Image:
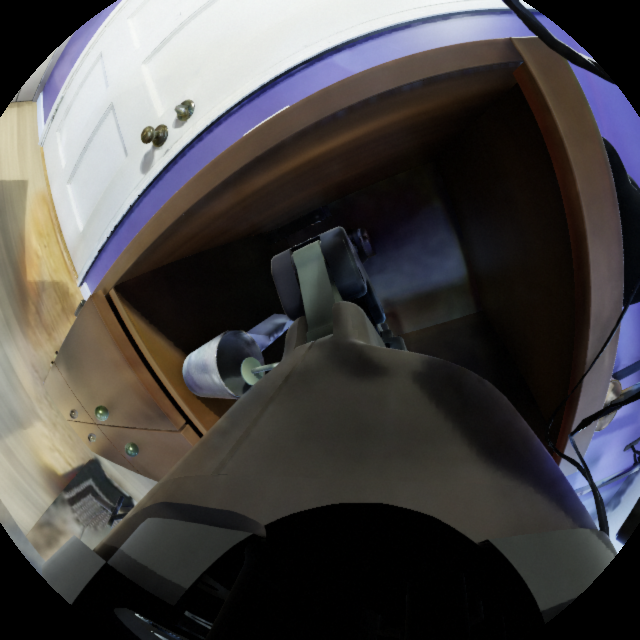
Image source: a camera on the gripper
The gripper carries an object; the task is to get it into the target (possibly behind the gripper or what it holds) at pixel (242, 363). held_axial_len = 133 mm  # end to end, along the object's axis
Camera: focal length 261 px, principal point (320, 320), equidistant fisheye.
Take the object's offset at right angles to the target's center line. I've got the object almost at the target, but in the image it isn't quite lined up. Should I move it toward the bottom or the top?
top

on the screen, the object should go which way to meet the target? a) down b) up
b

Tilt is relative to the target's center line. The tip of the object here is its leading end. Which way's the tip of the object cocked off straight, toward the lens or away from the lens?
Away

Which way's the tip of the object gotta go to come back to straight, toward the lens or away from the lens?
Toward
